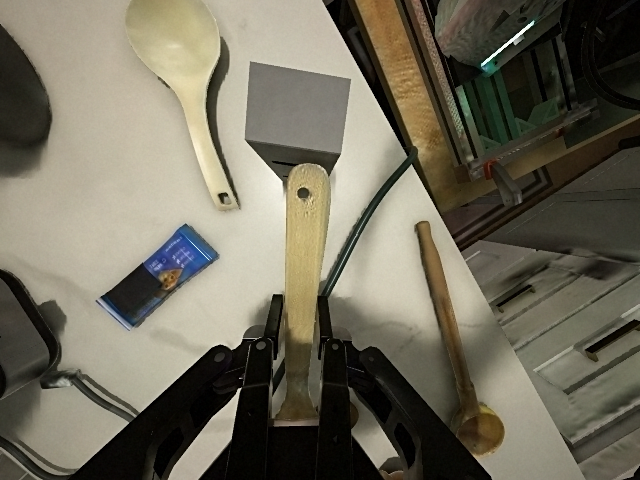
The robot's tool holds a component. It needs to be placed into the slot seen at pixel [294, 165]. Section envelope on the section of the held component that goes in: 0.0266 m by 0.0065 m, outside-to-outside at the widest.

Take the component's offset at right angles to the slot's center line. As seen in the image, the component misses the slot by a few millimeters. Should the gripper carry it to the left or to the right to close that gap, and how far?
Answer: To the left, 10 mm

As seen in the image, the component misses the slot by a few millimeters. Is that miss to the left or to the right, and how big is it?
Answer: To the right, 10 mm

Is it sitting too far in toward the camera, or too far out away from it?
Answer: Too far in toward the camera

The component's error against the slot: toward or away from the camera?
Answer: Toward

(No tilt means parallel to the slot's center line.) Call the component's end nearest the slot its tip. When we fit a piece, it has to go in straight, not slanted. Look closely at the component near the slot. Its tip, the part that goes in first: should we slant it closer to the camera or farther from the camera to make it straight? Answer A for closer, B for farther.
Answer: B

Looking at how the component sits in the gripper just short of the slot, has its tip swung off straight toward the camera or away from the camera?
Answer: Its tip has swung 8.1° toward the camera.

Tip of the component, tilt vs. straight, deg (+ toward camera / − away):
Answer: 8.1°

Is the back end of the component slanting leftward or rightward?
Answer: It slants rightward.
